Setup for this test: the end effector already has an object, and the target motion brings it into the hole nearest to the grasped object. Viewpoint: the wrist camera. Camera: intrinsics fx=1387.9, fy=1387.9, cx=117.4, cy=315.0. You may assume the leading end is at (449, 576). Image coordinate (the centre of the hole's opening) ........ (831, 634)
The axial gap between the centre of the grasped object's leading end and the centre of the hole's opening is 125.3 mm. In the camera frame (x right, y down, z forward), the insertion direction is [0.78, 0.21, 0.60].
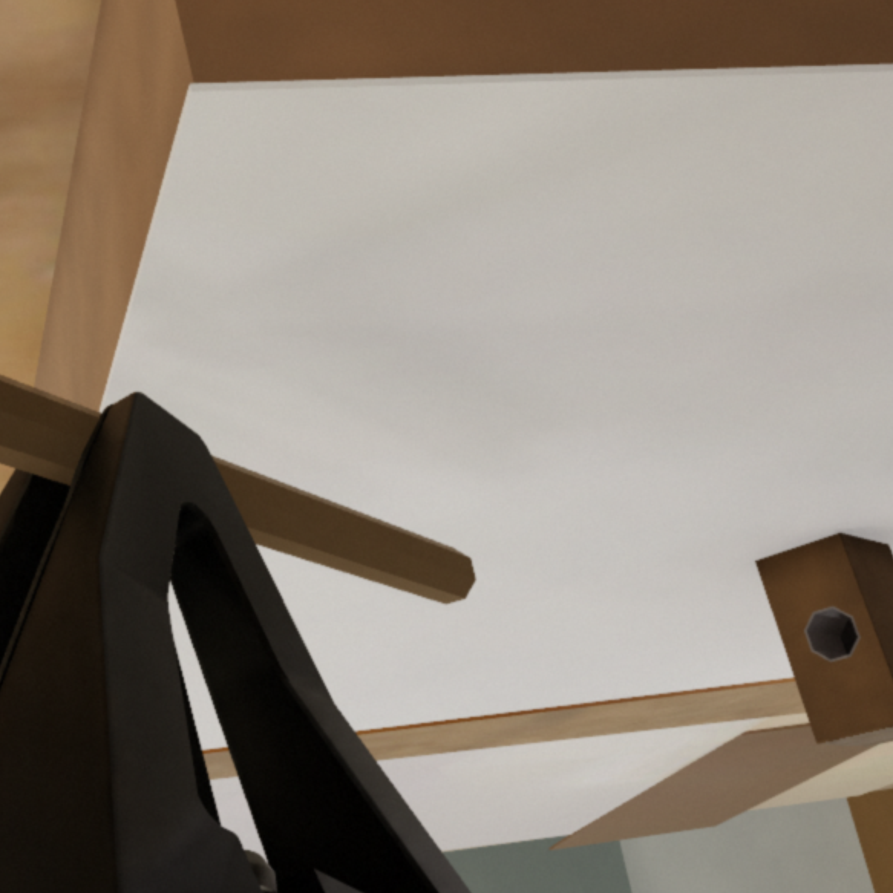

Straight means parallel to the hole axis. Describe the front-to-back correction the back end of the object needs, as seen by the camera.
Leaning away from the camera
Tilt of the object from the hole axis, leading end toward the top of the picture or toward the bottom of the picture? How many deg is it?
5° down
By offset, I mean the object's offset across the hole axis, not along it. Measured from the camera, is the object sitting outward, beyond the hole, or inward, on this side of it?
Outward
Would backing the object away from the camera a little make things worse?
Yes
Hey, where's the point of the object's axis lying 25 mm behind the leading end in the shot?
(373, 549)
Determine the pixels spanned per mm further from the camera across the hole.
4.8
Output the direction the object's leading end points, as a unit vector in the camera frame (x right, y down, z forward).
[0.63, 0.30, 0.72]
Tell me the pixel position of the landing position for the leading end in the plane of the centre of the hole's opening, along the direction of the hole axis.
(816, 632)
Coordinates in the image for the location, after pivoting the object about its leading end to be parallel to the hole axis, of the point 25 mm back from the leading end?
(345, 560)
